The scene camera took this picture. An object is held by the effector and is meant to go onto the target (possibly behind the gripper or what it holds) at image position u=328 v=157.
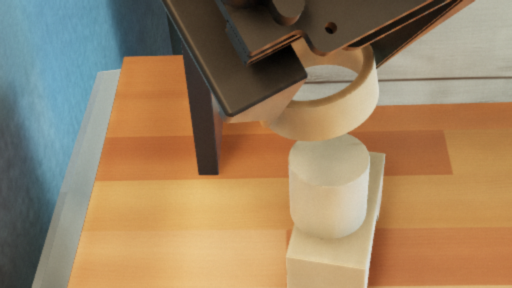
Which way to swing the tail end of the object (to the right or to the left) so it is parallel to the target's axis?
right
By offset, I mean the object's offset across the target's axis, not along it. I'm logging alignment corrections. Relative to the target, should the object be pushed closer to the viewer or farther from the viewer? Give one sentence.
It should be pushed closer to the viewer.
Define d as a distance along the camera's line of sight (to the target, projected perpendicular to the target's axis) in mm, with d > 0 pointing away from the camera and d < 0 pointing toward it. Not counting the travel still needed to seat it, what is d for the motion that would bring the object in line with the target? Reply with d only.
-2.1
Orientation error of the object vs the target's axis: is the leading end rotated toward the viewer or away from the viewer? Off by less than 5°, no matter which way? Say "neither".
neither
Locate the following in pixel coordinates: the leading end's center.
(318, 98)
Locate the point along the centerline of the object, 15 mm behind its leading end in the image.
(311, 64)
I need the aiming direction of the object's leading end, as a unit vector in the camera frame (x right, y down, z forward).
[0.21, 0.68, 0.70]
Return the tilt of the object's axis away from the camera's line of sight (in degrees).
47°
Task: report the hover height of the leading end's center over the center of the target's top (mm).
25.6 mm
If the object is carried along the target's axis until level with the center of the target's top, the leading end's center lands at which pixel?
(318, 152)
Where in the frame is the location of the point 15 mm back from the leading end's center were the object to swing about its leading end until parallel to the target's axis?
(318, 62)
